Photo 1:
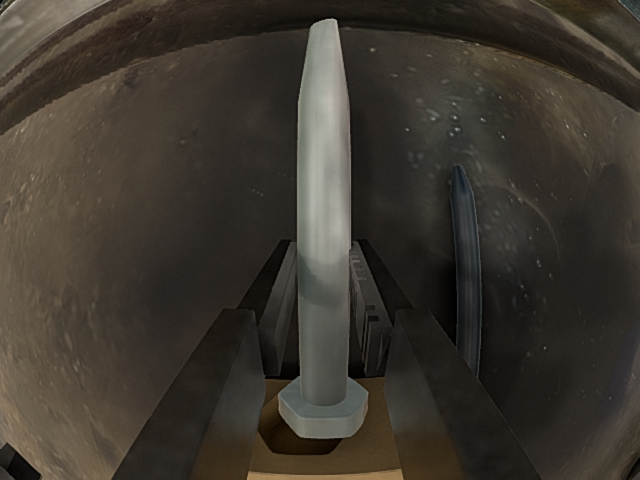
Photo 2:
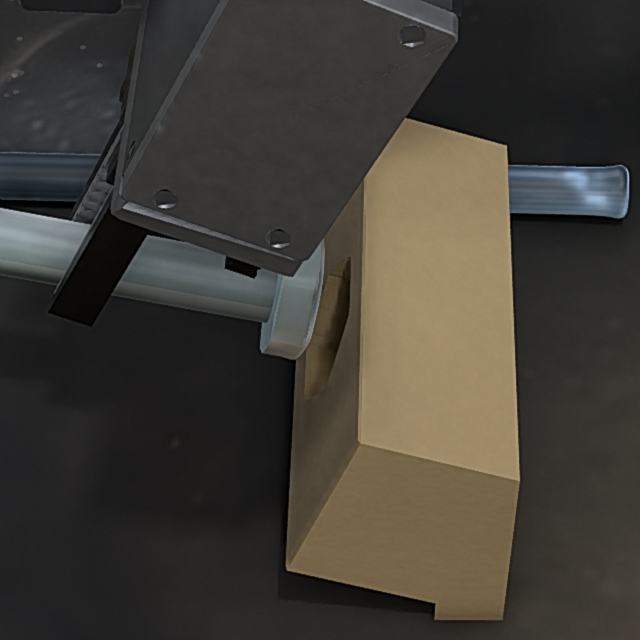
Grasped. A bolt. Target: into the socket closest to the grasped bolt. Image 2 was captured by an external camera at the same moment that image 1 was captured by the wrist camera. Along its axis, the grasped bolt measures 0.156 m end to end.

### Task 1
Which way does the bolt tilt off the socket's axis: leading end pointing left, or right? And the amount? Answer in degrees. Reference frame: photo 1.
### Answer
left, 1 deg

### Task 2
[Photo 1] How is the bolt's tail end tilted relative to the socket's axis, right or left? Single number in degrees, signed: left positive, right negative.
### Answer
-1

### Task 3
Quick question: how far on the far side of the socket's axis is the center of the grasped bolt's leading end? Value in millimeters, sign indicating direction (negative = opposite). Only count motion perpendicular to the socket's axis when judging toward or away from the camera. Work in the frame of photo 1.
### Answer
-1.2

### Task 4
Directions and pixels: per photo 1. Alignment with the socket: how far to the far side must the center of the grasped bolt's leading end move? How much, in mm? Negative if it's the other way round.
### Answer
1.2

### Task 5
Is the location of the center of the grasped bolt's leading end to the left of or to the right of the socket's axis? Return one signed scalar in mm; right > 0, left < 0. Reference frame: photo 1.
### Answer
9.1

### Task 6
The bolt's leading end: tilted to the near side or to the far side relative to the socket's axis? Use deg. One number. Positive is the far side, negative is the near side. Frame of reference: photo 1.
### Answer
-6

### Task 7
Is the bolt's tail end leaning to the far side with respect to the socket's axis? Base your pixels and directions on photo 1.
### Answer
yes

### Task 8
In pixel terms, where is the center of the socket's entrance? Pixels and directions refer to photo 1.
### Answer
(301, 420)

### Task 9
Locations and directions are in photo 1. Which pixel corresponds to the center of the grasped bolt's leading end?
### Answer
(323, 415)

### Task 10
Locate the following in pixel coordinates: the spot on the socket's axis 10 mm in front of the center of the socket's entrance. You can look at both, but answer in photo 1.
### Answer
(300, 404)

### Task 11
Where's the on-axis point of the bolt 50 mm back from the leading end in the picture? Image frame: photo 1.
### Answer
(324, 301)

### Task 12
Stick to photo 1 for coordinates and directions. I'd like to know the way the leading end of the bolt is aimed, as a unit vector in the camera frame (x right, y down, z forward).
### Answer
[0.00, 1.00, 0.07]

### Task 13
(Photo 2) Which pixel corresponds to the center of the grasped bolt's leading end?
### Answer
(316, 299)

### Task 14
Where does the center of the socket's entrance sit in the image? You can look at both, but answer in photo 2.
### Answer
(327, 329)

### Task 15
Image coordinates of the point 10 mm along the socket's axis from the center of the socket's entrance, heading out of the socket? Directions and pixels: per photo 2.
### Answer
(292, 320)

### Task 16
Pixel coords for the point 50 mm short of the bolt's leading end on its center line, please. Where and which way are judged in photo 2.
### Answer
(134, 266)

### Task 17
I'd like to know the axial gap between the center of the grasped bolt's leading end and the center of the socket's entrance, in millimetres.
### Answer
3.7 mm

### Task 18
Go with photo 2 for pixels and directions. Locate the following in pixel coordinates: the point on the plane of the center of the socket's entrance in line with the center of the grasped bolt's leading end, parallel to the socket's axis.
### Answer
(329, 302)

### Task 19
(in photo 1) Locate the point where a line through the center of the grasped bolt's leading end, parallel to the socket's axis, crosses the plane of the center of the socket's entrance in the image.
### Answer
(323, 421)
